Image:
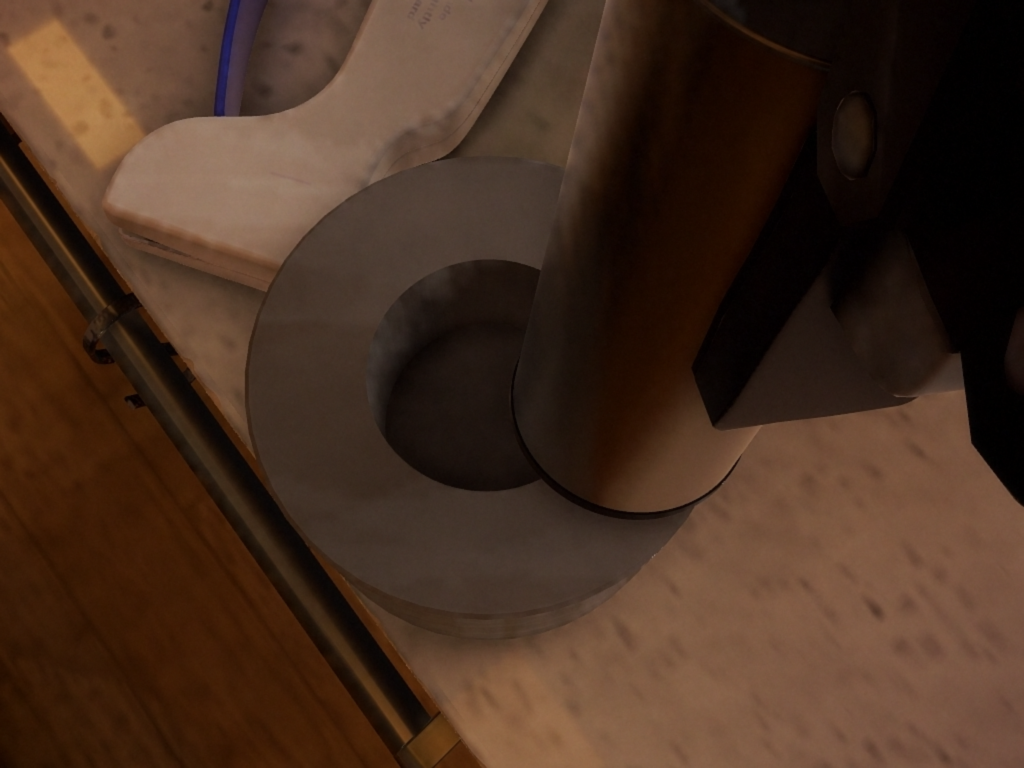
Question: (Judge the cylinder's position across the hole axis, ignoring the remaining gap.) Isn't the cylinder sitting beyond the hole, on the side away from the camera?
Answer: No
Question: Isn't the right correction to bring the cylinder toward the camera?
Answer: No
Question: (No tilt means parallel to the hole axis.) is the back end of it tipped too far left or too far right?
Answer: right
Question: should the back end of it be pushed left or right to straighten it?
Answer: left
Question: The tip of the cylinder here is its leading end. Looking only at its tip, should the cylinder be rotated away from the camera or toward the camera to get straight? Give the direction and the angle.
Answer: Away from the camera, 11.7°
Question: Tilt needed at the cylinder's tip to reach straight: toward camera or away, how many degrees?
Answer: Away, 11.7°
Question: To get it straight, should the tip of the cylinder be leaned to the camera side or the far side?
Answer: Lean it 11.7° to the far side.
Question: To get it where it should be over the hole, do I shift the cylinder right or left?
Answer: left
